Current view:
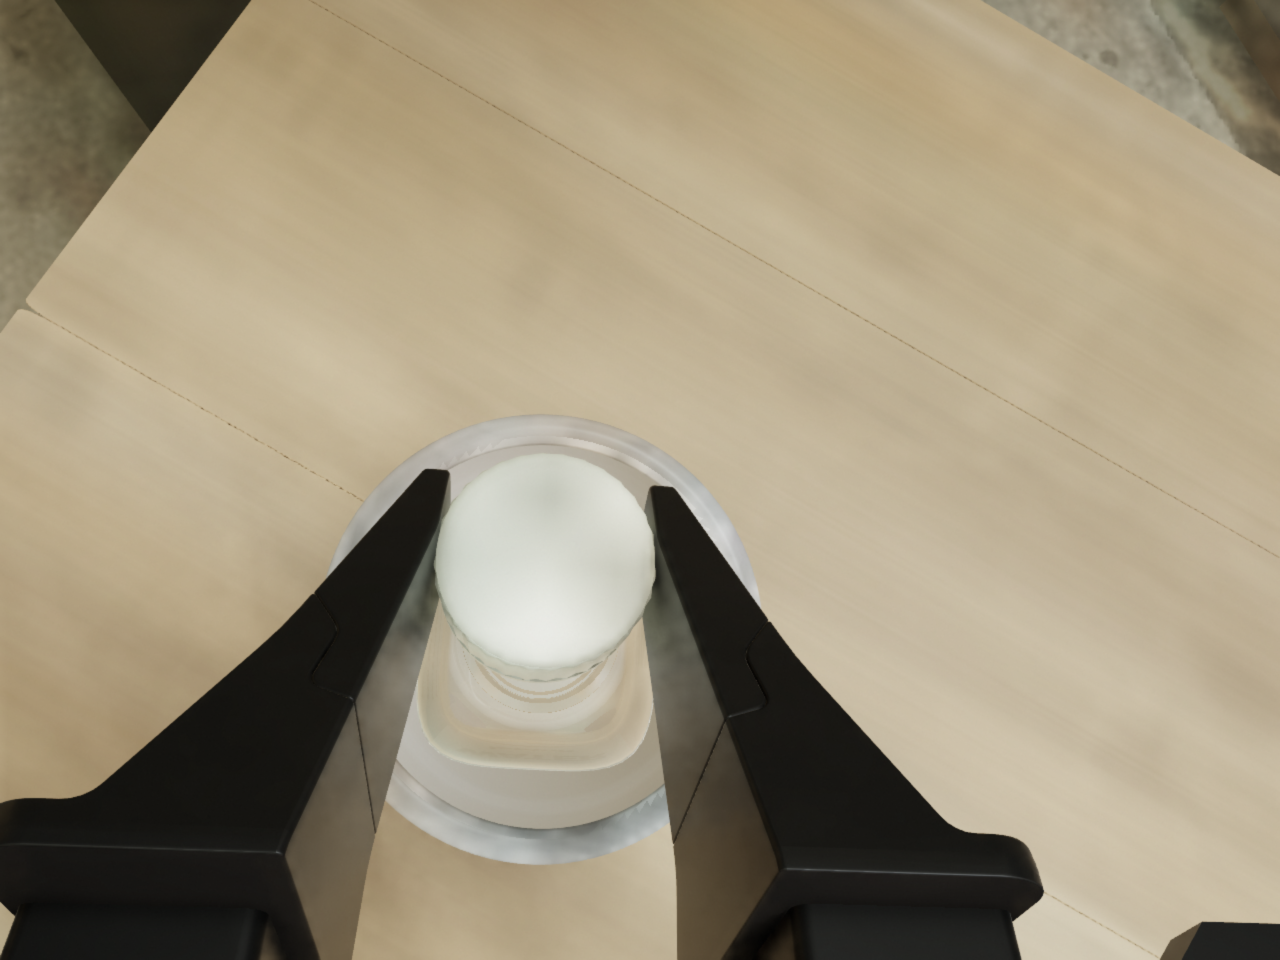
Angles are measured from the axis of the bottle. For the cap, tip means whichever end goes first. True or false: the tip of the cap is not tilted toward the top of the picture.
True

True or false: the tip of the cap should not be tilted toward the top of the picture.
False

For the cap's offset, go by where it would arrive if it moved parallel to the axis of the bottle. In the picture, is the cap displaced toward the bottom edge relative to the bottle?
No

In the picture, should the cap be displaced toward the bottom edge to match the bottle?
Yes

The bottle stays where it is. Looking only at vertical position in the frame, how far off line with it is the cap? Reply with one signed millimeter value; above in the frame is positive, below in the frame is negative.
+7.4 mm

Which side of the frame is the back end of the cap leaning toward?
Right

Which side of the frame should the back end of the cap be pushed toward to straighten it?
Left

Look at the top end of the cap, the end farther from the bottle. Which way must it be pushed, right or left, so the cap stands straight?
Left
